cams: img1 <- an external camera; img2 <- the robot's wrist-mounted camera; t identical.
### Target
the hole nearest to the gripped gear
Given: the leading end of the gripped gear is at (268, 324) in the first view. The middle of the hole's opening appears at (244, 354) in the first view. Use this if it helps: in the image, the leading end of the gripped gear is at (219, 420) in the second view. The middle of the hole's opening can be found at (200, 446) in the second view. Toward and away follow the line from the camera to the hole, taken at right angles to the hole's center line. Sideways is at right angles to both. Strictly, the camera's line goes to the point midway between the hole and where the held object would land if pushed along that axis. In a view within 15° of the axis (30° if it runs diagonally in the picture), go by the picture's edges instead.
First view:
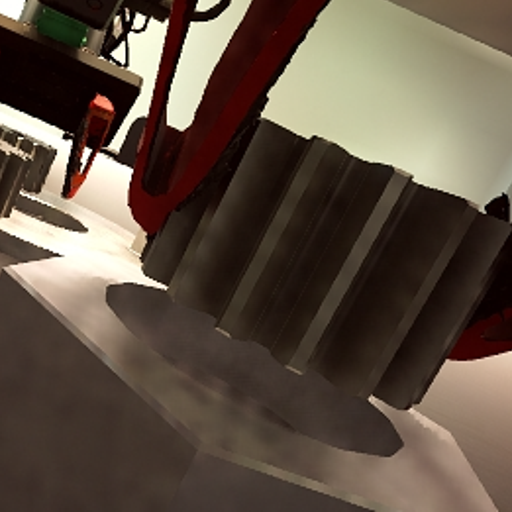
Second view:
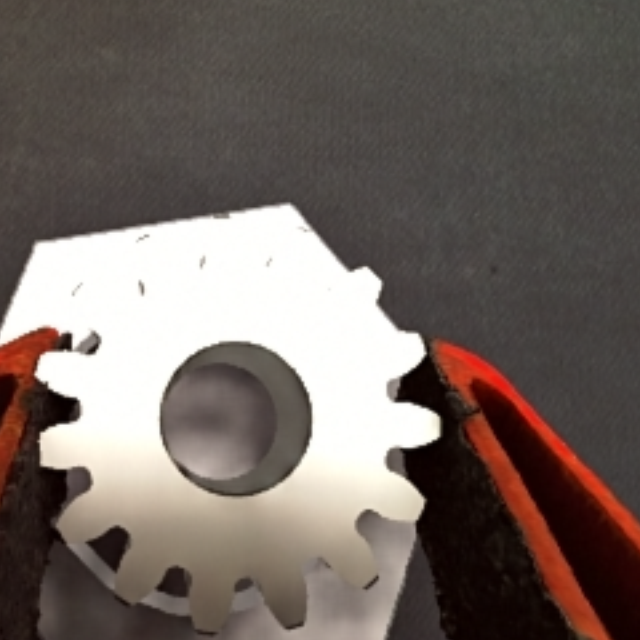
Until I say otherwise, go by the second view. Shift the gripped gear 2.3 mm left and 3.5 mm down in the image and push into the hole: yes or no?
Yes. It's already straight, so go ahead.
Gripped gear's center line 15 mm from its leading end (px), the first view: (316, 233)
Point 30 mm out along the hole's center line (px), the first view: (344, 162)
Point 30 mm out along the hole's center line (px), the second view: (210, 454)
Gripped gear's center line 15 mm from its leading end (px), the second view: (228, 418)
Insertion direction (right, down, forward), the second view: [-0.03, 0.16, 0.99]
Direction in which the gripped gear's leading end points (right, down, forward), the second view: [-0.04, 0.17, 0.99]
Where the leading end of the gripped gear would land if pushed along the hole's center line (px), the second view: (217, 420)
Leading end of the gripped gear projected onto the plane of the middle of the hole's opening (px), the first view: (253, 352)
